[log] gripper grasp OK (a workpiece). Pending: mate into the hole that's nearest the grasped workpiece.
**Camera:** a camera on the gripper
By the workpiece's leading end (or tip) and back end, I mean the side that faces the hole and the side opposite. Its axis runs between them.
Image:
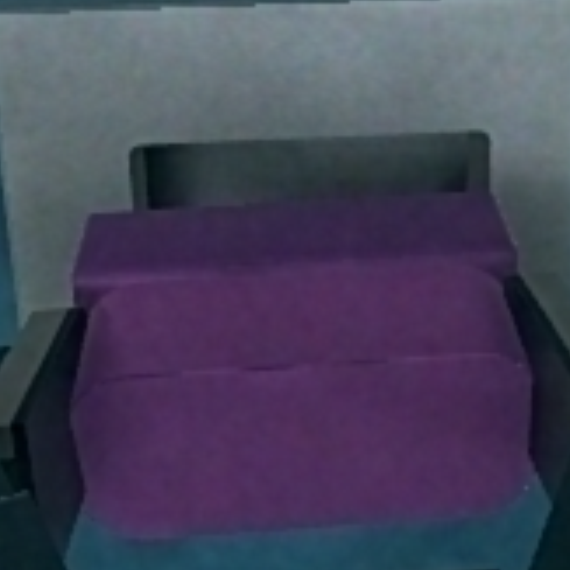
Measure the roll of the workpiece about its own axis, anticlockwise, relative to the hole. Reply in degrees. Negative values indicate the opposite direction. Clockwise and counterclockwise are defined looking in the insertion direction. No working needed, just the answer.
1
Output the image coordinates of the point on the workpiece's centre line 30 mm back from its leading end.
(304,408)
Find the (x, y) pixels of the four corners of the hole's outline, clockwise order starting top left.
(127,145), (491,130), (488,302), (142,319)
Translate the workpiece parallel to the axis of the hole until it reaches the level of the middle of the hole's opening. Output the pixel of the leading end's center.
(290,225)
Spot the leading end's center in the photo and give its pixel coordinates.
(295,285)
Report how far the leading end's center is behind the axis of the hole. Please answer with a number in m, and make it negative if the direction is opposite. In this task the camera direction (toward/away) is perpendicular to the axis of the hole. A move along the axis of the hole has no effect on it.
-0.0008
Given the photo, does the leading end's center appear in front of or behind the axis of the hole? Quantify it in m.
in front, 0.0008 m
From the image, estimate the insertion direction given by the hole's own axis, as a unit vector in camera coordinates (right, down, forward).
[-0.05, -0.28, 0.96]
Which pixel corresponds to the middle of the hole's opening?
(313,226)
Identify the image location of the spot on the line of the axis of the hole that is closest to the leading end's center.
(322,286)
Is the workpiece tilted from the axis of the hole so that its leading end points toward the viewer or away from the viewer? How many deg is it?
toward, 12°
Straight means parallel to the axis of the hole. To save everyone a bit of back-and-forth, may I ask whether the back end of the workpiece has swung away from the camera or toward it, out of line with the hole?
Away
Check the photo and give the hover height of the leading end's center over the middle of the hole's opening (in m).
0.0298 m
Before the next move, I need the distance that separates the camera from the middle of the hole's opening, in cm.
20.3 cm
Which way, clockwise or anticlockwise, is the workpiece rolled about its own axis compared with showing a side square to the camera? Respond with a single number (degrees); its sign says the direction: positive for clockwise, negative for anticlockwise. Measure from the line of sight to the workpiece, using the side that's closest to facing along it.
1
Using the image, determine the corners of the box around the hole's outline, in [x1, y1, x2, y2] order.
[127, 130, 491, 319]
